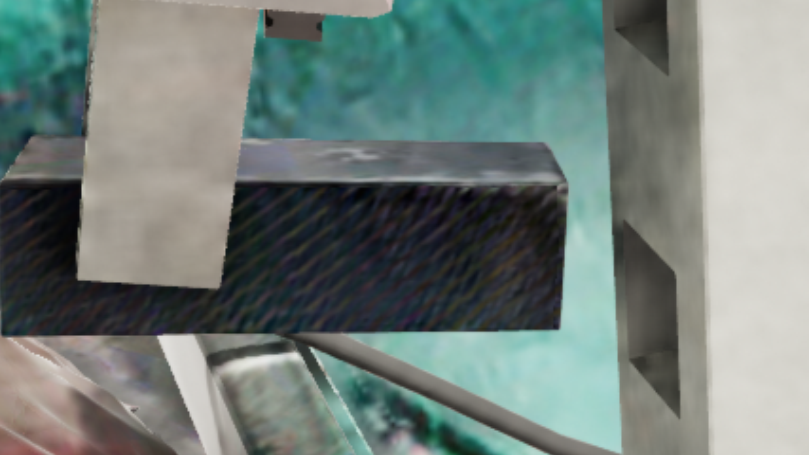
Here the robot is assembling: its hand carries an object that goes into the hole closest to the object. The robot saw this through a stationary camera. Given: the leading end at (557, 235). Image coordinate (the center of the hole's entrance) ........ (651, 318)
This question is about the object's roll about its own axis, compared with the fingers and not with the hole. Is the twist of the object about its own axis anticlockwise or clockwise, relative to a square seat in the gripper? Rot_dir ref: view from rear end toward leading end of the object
Anticlockwise
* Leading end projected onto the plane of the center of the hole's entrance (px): (618, 223)

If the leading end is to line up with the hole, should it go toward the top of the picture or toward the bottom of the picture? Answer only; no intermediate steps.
Down

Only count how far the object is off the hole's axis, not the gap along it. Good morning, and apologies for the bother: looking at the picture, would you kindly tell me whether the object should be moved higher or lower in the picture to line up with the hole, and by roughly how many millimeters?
Lower, by 17 mm
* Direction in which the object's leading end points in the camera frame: [1.00, 0.00, 0.09]

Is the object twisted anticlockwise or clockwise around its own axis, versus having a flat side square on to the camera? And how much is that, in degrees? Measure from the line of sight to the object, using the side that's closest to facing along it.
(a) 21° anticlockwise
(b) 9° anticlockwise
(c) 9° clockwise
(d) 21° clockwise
d
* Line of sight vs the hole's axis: 72°
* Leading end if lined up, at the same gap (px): (589, 331)

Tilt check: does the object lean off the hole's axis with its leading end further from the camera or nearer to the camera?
Nearer

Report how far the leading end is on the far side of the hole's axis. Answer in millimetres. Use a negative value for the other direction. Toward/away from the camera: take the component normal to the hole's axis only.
7

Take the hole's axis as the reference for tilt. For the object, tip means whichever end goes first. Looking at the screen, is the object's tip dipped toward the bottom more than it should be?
Yes

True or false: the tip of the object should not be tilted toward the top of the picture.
False
